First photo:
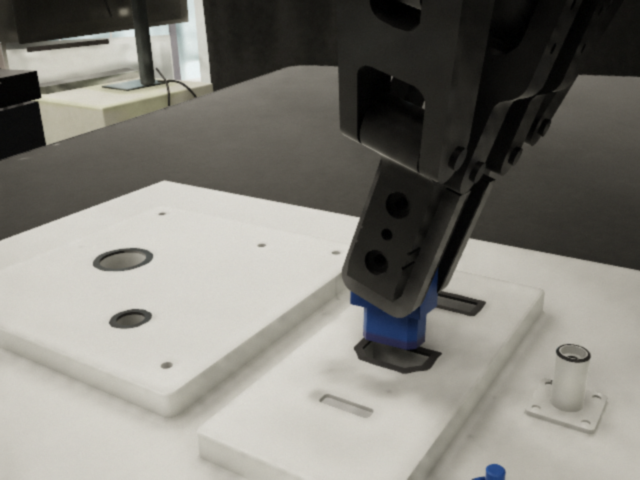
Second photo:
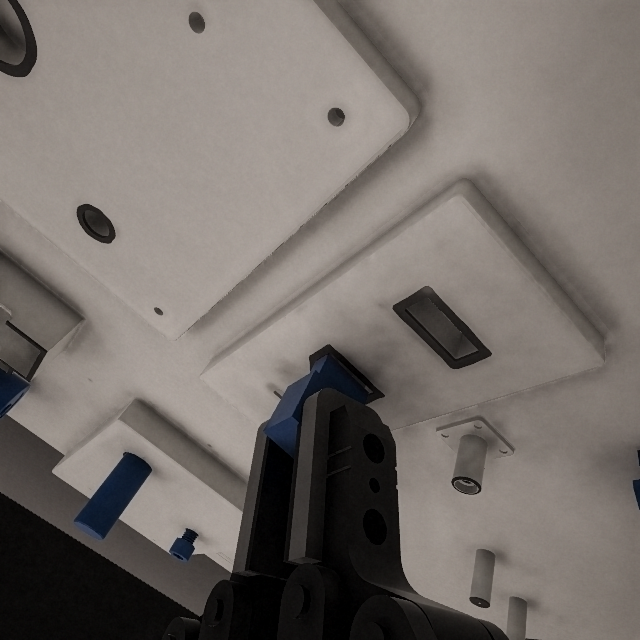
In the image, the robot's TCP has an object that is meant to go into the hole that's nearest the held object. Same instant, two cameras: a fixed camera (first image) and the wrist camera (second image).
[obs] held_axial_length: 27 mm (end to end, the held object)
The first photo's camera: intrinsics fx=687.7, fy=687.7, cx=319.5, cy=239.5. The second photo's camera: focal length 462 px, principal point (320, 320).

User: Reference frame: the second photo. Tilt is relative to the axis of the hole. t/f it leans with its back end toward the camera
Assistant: true

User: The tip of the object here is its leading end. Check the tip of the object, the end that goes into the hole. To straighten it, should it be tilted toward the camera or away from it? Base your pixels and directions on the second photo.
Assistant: Toward the camera

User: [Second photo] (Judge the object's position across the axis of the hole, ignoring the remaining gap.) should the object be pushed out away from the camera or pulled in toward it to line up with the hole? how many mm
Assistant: pushed out away from the camera, 3 mm
